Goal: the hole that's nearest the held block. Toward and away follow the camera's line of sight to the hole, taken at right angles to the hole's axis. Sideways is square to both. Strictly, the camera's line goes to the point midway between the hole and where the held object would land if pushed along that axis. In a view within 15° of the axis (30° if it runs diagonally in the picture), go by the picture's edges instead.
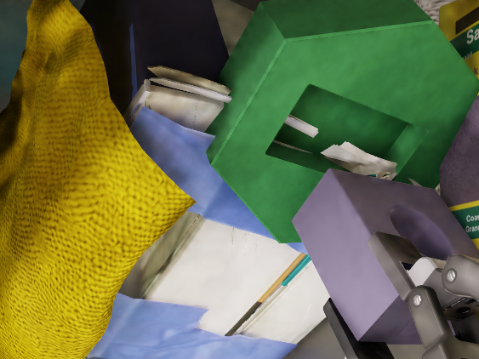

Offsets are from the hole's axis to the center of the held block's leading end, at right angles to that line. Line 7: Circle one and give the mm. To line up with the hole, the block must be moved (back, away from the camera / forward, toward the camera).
Forward, toward the camera, 26 mm
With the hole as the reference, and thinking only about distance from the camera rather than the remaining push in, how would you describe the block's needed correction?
Closer to the camera
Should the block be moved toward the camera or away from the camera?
toward the camera
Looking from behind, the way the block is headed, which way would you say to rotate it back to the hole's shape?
Clockwise.
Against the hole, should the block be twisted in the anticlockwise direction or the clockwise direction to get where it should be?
clockwise
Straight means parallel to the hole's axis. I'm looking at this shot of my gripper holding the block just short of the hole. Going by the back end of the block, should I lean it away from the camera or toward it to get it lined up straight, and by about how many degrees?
Toward the camera, 8°
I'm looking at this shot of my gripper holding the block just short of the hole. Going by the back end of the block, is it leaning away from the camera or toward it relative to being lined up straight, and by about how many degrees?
Away from the camera, 8°
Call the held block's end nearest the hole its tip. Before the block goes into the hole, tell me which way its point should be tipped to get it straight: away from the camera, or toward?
Away
